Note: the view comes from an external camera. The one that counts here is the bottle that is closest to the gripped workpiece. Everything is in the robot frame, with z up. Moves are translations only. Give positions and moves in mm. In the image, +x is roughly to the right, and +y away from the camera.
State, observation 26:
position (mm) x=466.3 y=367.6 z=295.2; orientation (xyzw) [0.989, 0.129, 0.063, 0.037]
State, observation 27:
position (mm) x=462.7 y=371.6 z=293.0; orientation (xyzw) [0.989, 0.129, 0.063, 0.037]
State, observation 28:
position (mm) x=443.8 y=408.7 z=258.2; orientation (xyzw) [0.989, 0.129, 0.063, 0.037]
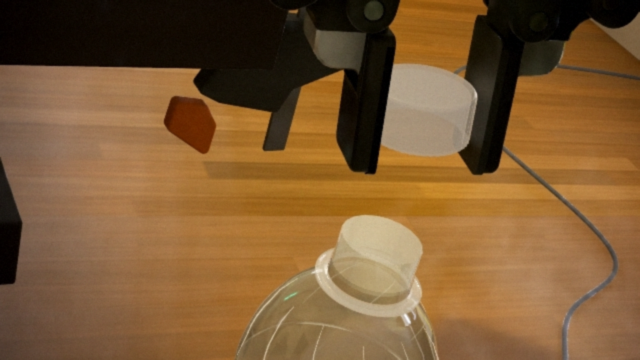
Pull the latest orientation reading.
[0.989, 0.129, 0.063, 0.037]
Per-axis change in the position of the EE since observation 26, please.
x=-22.5 y=41.1 z=-37.0
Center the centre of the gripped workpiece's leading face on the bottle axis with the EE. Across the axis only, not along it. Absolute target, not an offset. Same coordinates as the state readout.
x=444.4 y=407.0 z=258.2
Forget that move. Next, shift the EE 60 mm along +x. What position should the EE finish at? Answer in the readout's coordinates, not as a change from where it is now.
x=503.8 y=408.7 z=258.2
